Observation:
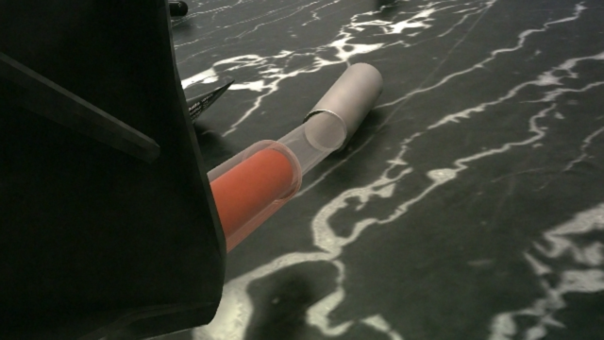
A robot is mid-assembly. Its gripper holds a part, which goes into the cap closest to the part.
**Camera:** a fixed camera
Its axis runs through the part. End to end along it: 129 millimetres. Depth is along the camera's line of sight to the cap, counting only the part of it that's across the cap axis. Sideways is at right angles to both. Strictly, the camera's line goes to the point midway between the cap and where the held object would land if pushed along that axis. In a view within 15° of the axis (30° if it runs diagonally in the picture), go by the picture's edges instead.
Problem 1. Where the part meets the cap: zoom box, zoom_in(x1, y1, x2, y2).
zoom_in(270, 80, 410, 220)
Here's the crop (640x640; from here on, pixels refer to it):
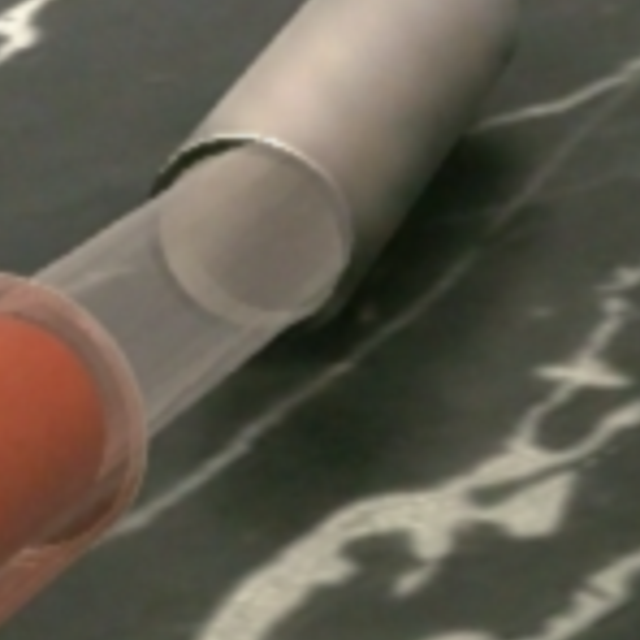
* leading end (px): (269, 228)
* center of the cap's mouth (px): (250, 241)
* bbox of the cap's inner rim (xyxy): [160, 153, 342, 326]
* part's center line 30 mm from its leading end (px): (63, 378)
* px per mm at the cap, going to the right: 16.3
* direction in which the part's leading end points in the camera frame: [0.39, -0.31, 0.87]
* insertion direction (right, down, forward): [0.35, -0.47, 0.81]
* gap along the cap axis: 0.0035 m
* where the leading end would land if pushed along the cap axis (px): (288, 203)
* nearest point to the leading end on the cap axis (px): (231, 265)

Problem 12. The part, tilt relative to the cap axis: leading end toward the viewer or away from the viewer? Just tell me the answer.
away

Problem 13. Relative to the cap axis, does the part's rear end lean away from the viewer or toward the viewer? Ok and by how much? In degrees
toward, 7°

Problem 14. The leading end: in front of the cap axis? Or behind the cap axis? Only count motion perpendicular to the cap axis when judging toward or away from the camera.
in front

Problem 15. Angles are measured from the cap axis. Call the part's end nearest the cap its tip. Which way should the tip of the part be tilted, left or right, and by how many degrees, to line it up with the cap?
Left, 7 degrees
